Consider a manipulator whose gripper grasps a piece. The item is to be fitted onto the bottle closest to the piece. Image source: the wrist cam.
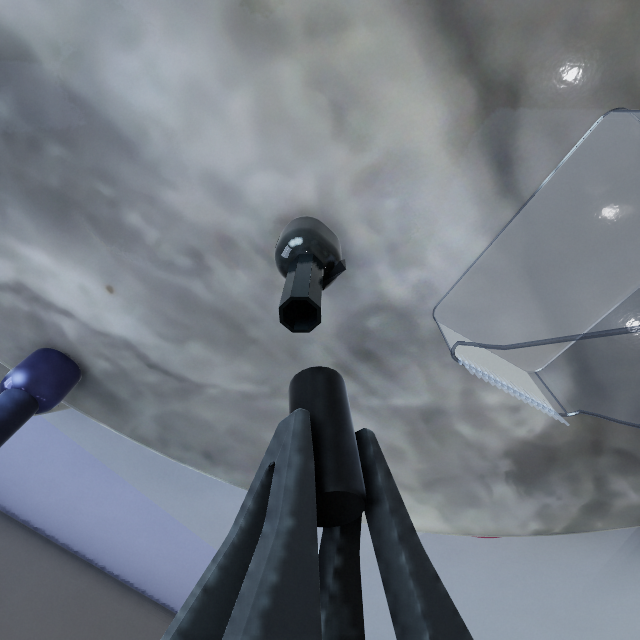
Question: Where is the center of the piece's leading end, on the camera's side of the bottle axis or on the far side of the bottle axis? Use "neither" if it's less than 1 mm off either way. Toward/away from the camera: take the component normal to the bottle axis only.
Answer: far side
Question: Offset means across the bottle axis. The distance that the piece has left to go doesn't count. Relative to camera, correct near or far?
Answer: Near
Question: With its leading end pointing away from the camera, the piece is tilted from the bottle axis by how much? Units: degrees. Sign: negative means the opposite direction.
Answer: -2
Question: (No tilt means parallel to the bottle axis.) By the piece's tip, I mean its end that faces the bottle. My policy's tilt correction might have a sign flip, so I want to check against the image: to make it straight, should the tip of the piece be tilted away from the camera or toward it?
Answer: The tip should be tilted away from the camera.
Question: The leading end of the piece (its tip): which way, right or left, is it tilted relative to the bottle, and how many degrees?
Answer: Left, 7°
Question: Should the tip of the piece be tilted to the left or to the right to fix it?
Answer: The tip should be tilted to the right.
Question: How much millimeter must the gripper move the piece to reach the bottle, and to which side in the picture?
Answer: 8.4 mm to the left
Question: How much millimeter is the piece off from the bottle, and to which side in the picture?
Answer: 8.4 mm to the right
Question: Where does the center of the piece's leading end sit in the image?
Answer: [316, 387]
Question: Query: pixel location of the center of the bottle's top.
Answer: [300, 315]
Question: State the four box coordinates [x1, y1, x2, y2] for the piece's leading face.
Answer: [288, 366, 345, 407]
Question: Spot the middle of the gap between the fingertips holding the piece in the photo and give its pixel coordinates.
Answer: [326, 424]
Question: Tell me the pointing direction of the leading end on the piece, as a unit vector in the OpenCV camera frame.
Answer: [-0.10, -0.55, 0.83]
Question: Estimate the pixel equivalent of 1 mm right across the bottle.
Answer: 2.8
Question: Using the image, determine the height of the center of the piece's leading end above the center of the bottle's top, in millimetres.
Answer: 12.2
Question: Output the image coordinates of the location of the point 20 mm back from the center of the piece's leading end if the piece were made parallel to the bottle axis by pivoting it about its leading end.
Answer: [314, 431]
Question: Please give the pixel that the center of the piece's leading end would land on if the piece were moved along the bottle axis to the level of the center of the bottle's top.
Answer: [318, 366]
